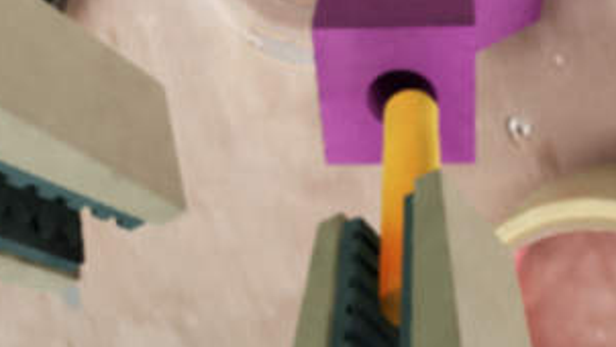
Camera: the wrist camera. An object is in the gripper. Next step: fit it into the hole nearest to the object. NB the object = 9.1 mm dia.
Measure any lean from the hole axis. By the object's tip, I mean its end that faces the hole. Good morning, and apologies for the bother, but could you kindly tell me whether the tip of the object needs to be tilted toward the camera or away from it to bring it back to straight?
Away

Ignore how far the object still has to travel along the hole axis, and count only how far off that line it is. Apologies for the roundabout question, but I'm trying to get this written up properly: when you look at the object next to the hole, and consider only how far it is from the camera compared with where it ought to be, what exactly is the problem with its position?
It's too close to the camera

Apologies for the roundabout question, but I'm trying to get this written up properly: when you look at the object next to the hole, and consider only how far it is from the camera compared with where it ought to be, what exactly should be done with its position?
Move it farther from the camera

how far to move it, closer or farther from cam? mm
farther, 3 mm

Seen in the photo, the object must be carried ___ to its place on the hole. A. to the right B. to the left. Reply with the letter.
B

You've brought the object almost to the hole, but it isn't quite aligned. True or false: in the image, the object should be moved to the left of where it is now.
True

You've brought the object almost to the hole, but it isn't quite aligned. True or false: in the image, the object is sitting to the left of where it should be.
False
